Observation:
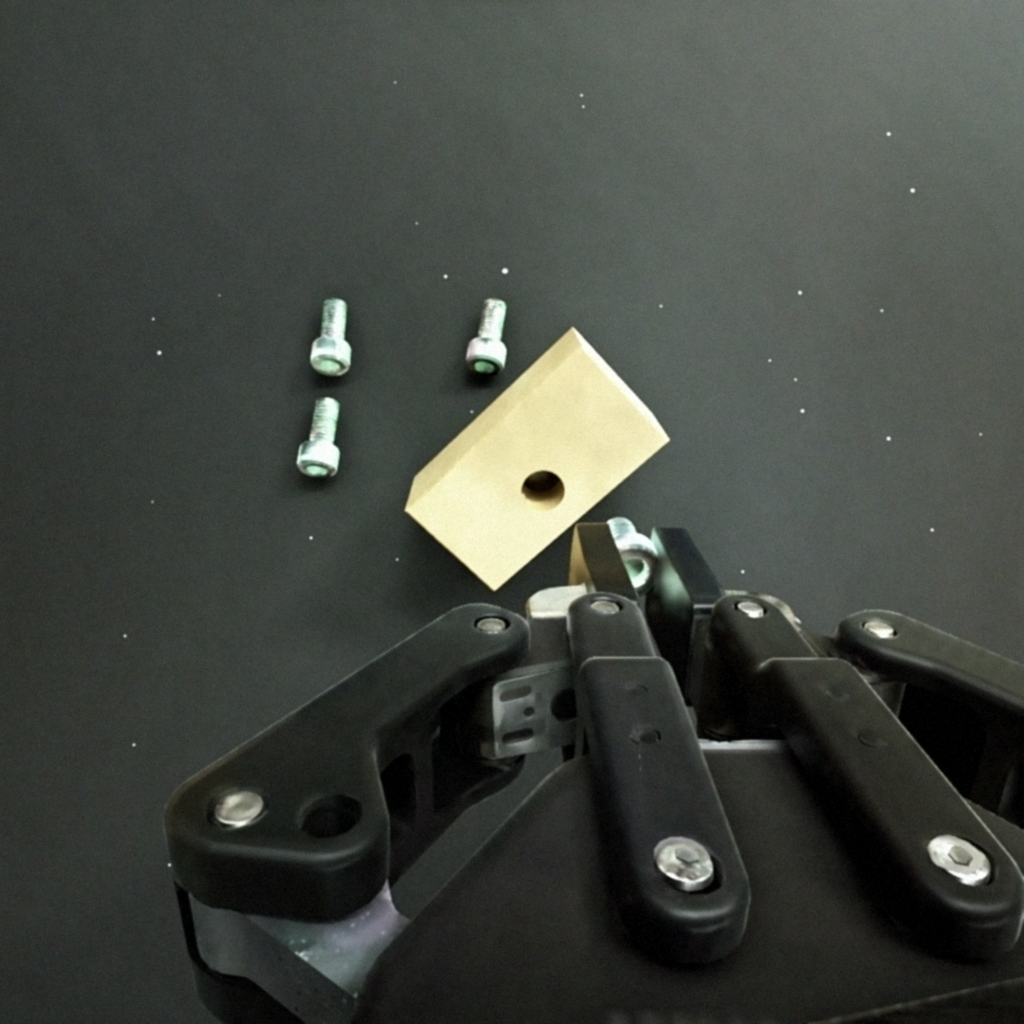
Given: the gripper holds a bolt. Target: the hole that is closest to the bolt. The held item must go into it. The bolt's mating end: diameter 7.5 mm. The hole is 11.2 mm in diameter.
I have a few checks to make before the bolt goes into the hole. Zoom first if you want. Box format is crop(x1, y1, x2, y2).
crop(520, 410, 790, 680)
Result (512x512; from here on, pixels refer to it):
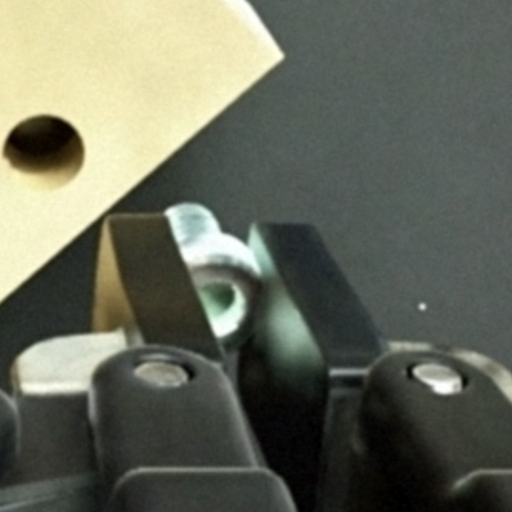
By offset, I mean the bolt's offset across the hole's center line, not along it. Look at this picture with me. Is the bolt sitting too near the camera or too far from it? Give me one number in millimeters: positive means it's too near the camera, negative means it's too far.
-7.9 mm
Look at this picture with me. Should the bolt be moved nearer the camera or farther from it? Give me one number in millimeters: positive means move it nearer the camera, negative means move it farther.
+7.9 mm
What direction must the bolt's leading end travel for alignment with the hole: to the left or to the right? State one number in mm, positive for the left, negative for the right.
15.4
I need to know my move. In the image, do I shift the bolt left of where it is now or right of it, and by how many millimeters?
Left of it, 15.4 mm
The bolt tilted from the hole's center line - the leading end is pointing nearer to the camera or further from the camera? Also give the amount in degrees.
further, 4°
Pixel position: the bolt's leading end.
[186, 232]
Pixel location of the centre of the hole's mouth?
[43, 153]
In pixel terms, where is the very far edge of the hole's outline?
[53, 191]
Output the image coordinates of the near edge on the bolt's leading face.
[180, 204]
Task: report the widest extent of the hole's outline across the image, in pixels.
84 px
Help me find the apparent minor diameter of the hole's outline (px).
78 px
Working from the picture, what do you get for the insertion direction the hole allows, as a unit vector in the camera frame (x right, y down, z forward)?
[-0.02, -0.38, 0.92]
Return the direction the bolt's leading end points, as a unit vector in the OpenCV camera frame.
[0.00, -0.32, 0.95]
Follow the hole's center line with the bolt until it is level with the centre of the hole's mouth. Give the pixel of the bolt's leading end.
[167, 178]
